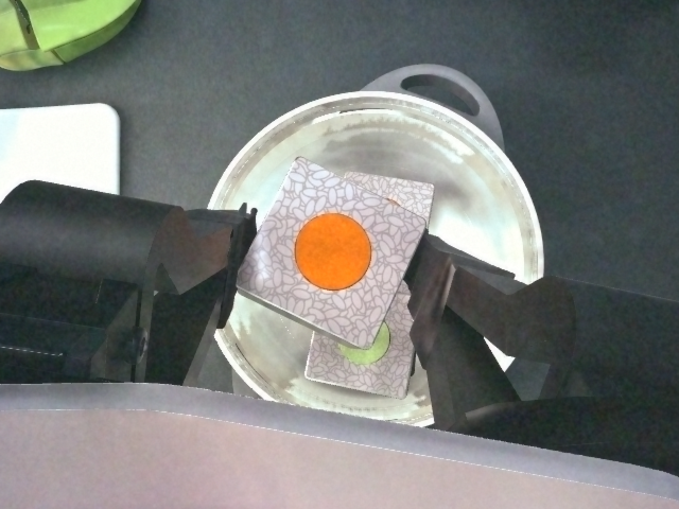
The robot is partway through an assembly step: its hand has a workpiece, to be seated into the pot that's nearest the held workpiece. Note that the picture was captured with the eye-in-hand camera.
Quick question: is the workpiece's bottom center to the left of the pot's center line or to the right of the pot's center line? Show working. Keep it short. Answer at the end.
Bottom at (323, 263), pot at (366, 258)
Gap along the axis ≈ 33.8 mm
Pushed straight in, it lands at (334, 271)
Its miss has a component of 31.3 px left
Scale that way ≈ 2.98 px/mm
Offset = 31.3 / 2.98 = 10.5 mm
Answer: left
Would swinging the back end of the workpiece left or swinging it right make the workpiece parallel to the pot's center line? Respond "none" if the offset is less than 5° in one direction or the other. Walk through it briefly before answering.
Bottom at (323, 263)
20 mm back along its center line: (331, 253)
If it were straight, that would be at (313, 256)
The difference has a component of 18.4 px right
At about 4.09 px/mm, that's 18.4 / 4.09 = 4.5 mm
Its back end leans asin(4.5 / 20) = 13° that way, so its bottom points left
Answer: left
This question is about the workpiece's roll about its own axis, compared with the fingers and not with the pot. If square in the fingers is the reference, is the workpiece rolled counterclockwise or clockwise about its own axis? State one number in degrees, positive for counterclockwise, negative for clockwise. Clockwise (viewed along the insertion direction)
-15
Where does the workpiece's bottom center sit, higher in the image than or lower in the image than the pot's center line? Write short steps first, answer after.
Bottom at (323, 263), pot at (366, 258)
Gap along the axis ≈ 33.8 mm
Pushed straight in, it lands at (334, 271)
Its miss has a component of 13.0 px toward the bottom of the picture
Scale that way ≈ 2.98 px/mm
Offset = 13.0 / 2.98 = 4.4 mm
Answer: lower
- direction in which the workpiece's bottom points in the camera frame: [-0.14, 0.13, 0.98]
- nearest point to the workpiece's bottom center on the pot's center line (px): (360, 247)
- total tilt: 13°
